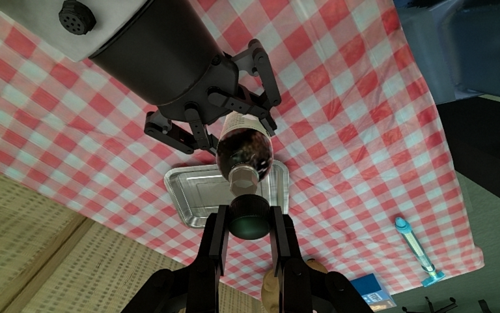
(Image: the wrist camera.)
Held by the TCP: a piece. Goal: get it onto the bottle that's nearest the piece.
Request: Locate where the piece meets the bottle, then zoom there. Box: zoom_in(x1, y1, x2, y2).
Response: zoom_in(190, 140, 290, 240)
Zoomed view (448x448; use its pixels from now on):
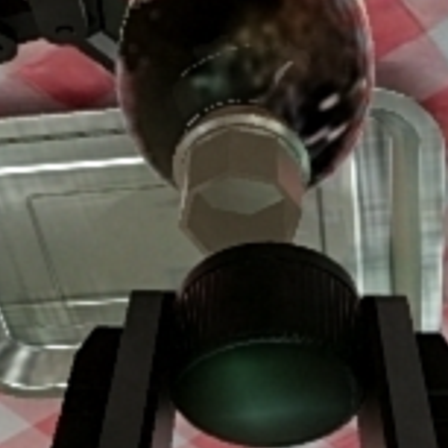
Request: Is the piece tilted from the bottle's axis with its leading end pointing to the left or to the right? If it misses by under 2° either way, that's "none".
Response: none
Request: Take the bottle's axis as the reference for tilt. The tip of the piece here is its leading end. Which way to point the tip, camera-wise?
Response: Away from the camera.
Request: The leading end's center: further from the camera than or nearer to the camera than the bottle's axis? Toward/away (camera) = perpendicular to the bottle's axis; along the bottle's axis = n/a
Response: Nearer
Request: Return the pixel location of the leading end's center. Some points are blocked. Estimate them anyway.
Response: (268, 303)
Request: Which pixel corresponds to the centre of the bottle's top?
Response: (240, 219)
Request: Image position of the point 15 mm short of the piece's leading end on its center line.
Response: (268, 384)
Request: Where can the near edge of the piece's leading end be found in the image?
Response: (270, 240)
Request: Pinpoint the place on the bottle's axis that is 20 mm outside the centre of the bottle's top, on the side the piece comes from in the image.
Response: (237, 298)
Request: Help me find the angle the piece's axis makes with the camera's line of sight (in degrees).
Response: 51°
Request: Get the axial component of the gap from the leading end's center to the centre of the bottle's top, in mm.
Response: 26.5 mm
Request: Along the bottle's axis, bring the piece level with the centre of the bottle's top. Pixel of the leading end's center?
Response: (267, 196)
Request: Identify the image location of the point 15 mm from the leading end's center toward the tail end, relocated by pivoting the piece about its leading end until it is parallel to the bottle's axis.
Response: (269, 381)
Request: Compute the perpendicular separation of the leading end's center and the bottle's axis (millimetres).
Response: 8.0 mm
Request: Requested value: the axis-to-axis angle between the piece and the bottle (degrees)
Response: 3°
